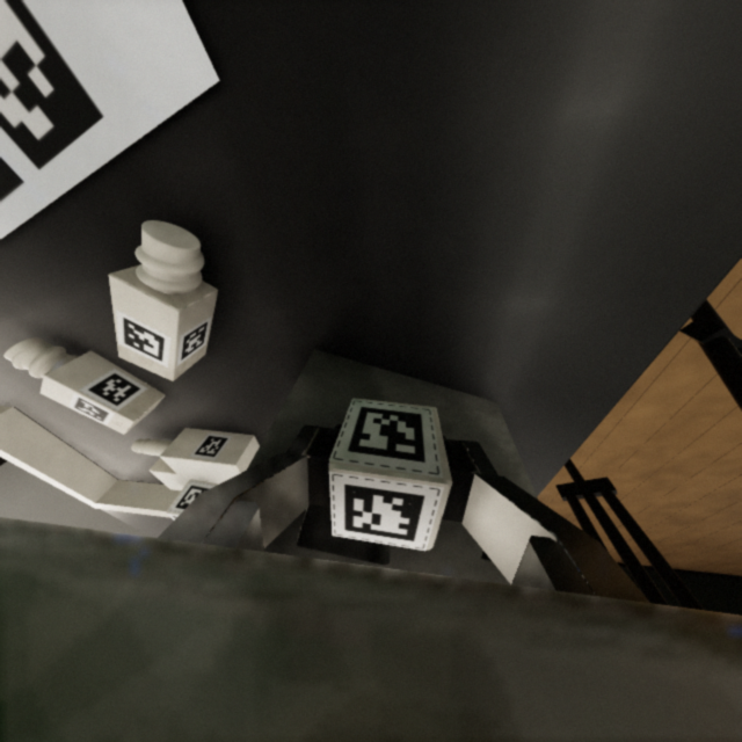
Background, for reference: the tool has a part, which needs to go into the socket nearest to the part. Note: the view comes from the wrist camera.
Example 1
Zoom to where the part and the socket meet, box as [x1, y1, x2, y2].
[240, 400, 470, 630]
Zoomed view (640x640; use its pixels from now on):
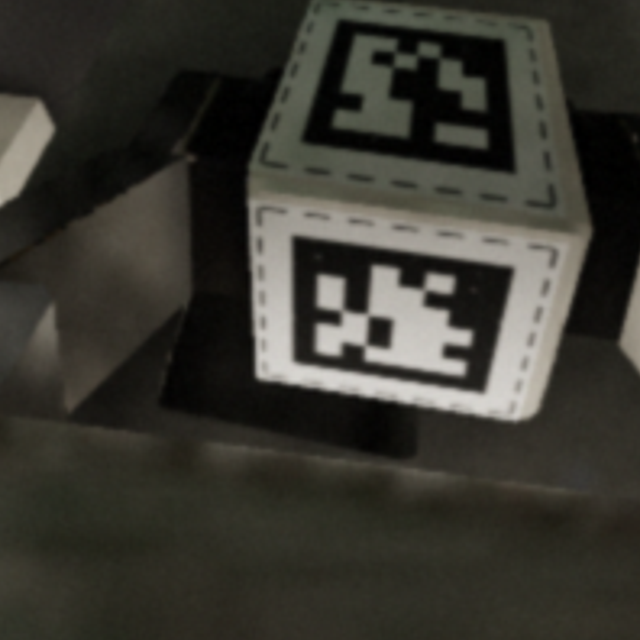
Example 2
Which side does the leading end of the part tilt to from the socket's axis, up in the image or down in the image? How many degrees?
13 deg down
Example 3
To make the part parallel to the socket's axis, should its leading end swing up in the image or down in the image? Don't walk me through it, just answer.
Up
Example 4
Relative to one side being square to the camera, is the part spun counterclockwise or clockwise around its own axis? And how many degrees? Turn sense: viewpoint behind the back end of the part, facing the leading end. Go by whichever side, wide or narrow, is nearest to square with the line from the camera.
2 deg counterclockwise
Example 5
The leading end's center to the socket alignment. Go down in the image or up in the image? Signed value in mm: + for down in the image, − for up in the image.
-1.1
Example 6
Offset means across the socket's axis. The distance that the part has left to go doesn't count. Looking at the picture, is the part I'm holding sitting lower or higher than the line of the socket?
lower
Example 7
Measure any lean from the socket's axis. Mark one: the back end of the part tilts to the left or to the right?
left
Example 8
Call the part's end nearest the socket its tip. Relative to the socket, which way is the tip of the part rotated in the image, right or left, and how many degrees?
Right, 12 degrees
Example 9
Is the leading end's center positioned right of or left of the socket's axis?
Right
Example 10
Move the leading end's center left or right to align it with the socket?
Left
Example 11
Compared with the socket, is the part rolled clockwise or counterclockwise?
Clockwise
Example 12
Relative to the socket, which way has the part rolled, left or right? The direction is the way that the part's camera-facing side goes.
Left
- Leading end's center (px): (402, 270)
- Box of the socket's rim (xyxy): [152, 153, 427, 464]
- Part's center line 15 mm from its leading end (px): (412, 185)
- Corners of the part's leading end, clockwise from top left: (308, 159), (514, 187), (538, 429), (251, 382)
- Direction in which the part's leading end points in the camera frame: [-0.05, 0.89, 0.45]
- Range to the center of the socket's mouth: 10.0 cm
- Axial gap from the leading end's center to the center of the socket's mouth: 11.6 mm
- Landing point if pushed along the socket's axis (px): (377, 304)
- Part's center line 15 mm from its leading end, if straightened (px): (442, 215)
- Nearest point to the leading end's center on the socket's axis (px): (331, 252)
